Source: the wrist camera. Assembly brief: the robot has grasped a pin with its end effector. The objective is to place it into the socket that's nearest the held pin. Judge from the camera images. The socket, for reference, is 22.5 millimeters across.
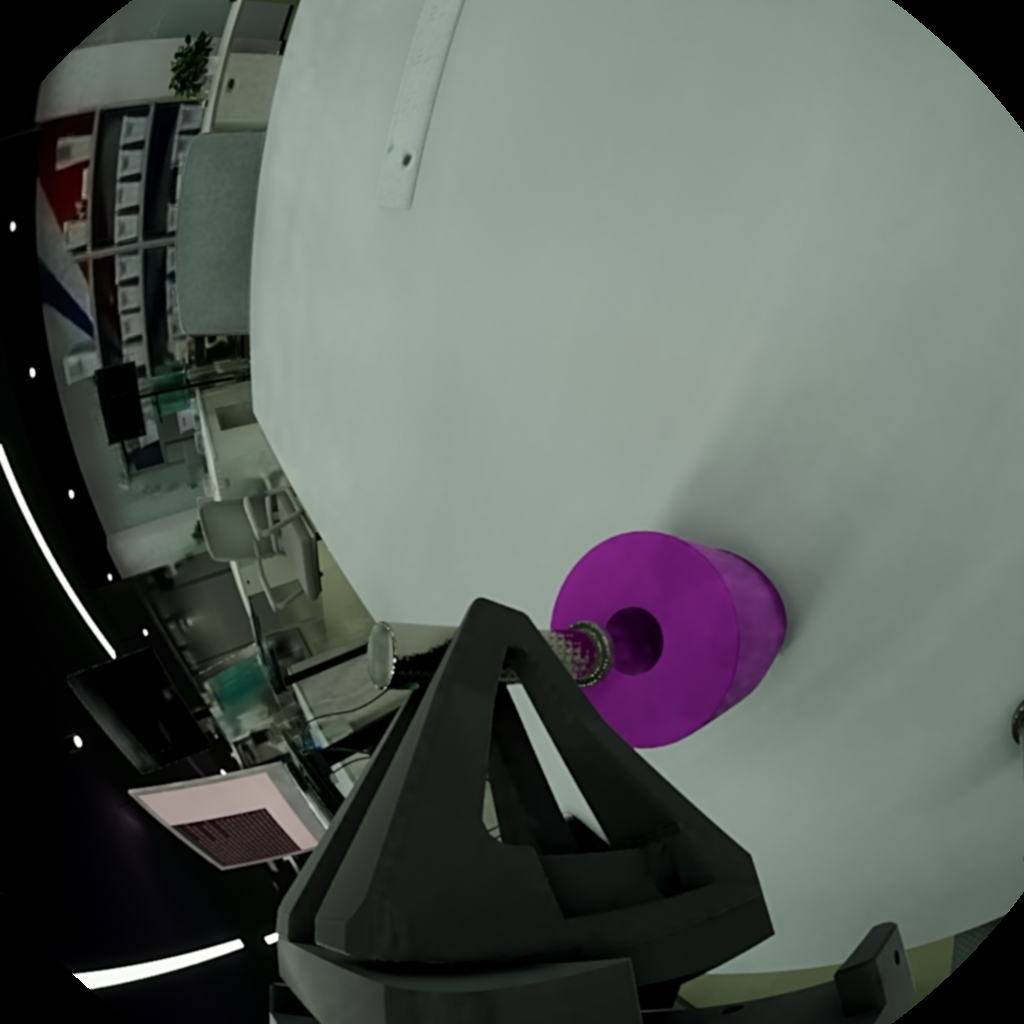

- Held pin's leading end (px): (589, 653)
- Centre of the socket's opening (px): (631, 641)
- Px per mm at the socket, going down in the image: 3.1
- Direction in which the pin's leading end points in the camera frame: [0.76, 0.19, 0.62]
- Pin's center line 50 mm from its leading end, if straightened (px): (448, 666)
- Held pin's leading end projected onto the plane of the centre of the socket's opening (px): (620, 649)
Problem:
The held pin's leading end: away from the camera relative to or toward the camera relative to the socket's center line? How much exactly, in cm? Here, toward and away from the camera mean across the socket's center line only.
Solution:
Away, 0.45 cm
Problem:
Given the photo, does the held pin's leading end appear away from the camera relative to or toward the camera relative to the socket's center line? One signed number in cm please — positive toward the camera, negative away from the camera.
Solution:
-0.45
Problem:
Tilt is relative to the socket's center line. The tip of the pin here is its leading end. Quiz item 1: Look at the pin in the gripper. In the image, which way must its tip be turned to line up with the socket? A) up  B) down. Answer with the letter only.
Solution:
A
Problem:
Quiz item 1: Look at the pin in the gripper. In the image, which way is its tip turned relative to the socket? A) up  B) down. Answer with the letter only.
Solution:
B
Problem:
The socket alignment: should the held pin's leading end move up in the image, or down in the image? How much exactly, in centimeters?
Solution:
Up, 0.21 cm
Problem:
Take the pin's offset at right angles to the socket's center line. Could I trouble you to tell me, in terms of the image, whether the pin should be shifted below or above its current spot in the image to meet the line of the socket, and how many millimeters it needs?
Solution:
Above, 2.1 mm
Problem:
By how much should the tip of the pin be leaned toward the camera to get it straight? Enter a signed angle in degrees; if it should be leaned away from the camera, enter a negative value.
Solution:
-3°
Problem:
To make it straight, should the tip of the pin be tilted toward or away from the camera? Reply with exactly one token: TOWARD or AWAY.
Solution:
AWAY
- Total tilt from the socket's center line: 4°
